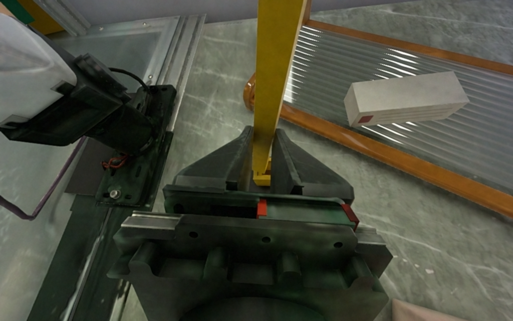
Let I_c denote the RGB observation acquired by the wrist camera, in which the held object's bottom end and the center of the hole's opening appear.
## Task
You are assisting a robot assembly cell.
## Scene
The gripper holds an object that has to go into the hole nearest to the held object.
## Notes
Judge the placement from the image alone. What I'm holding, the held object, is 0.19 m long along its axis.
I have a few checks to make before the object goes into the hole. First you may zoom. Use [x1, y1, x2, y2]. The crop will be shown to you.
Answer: [200, 110, 300, 210]
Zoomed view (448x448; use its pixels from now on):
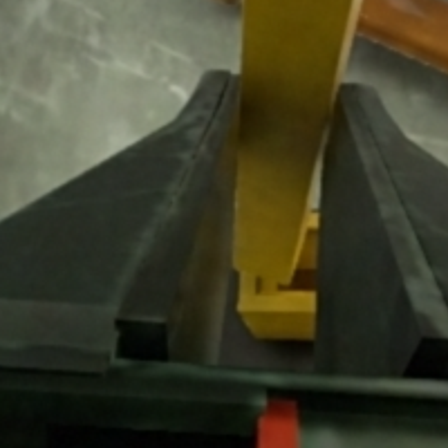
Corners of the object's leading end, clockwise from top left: [252, 224], [301, 240], [286, 287], [235, 271]
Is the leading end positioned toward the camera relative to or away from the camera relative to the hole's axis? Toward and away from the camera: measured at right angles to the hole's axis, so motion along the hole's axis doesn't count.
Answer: Away
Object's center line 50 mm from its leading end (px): [283, 155]
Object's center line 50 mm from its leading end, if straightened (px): [235, 170]
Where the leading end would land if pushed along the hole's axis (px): [270, 260]
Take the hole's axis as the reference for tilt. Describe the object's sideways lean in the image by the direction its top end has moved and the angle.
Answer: Right, 10.8°
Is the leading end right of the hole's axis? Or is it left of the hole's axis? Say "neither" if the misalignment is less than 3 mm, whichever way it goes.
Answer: Left
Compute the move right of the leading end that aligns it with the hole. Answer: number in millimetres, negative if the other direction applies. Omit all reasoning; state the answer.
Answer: 5.0
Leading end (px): [269, 255]
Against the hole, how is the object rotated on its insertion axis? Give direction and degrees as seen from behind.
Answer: Clockwise 14.8°
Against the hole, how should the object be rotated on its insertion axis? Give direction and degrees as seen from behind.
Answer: Anticlockwise 14.8°
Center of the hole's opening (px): [292, 261]
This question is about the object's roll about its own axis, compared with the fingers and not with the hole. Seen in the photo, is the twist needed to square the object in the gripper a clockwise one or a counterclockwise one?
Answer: It's a counterclockwise twist.
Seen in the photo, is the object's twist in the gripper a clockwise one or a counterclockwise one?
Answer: It's a clockwise twist.
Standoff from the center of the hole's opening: 3.7 mm
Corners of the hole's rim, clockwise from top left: [260, 229], [327, 229], [326, 294], [257, 293]
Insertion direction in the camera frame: [0.14, 0.35, 0.93]
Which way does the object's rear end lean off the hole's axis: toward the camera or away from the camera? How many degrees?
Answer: 0.0 degrees
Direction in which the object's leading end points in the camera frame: [-0.04, 0.41, 0.91]
